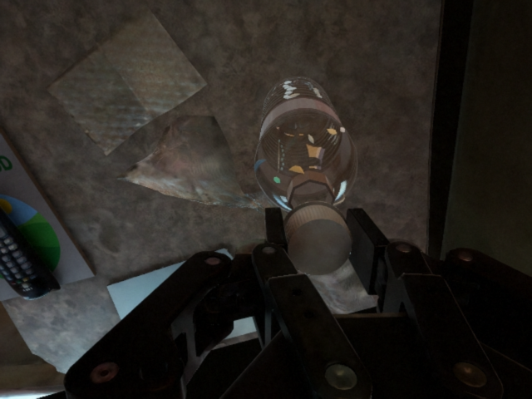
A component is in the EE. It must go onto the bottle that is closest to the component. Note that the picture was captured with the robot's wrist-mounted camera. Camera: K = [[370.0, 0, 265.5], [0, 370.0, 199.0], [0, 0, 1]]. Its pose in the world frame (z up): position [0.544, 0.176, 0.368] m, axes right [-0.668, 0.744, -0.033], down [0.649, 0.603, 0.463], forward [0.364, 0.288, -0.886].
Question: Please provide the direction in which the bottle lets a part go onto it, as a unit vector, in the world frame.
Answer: [0.00, 0.00, -1.00]
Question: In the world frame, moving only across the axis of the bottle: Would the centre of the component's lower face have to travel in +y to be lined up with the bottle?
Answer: No
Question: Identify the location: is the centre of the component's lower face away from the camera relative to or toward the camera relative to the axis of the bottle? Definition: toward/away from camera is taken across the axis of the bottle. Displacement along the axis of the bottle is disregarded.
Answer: Away
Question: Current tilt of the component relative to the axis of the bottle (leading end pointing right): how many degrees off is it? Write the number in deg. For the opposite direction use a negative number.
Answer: -6
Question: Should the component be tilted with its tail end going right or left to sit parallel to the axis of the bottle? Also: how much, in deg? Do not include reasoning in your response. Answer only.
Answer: 6° left
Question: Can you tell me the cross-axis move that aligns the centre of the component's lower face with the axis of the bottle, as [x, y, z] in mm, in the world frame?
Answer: [-2.5, -1.3, 0.0]
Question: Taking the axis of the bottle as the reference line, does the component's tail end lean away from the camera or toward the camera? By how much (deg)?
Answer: 6° toward
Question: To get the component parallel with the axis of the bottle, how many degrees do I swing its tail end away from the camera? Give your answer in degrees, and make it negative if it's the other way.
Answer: 6
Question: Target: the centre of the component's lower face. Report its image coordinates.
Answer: [313, 231]
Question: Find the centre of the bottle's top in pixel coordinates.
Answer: [311, 200]
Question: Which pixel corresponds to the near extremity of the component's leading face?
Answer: [308, 201]
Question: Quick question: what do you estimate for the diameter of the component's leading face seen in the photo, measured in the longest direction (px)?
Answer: 67
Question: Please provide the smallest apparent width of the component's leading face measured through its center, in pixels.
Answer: 59
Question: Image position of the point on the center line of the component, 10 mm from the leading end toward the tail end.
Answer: [317, 241]
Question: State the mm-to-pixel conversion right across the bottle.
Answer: 2.0
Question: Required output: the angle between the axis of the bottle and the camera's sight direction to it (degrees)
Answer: 28
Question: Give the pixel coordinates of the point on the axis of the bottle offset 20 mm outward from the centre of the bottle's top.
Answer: [314, 220]
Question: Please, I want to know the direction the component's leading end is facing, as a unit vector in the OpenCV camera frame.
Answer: [-0.04, -0.36, 0.93]
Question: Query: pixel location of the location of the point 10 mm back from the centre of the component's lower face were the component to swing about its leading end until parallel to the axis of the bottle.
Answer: [315, 244]
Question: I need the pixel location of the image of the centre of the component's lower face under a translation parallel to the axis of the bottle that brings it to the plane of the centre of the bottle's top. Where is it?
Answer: [309, 205]
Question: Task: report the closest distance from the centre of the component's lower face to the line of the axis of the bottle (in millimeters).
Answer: 2.8
